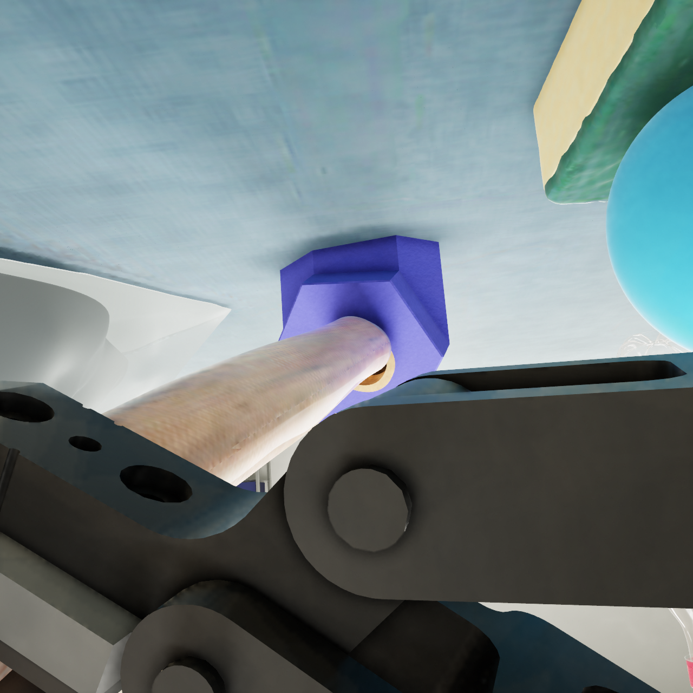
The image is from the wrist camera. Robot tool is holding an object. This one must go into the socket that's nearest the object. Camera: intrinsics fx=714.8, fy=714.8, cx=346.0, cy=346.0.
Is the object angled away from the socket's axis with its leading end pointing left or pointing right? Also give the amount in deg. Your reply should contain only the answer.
4.1° left
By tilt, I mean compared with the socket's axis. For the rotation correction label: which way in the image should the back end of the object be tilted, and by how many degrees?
Left, 4.1°
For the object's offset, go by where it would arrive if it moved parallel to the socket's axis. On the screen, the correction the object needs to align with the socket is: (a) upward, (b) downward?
(b) downward
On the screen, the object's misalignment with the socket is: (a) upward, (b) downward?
(a) upward
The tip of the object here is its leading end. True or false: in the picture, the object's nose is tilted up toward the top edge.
False
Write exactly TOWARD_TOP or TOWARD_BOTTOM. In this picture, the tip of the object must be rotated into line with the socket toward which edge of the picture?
TOWARD_TOP
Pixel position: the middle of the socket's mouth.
(353, 357)
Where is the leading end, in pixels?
(359, 344)
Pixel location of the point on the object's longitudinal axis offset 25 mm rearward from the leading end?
(347, 351)
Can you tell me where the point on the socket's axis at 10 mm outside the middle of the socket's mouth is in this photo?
(347, 366)
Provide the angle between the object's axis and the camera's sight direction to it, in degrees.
12.7
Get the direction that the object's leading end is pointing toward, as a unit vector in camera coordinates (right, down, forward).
[0.21, -0.11, 0.97]
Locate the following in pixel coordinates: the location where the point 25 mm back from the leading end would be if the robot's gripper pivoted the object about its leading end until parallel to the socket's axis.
(341, 366)
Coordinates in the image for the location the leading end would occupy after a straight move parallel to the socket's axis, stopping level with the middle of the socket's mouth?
(360, 342)
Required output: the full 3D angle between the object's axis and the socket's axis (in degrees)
14.1
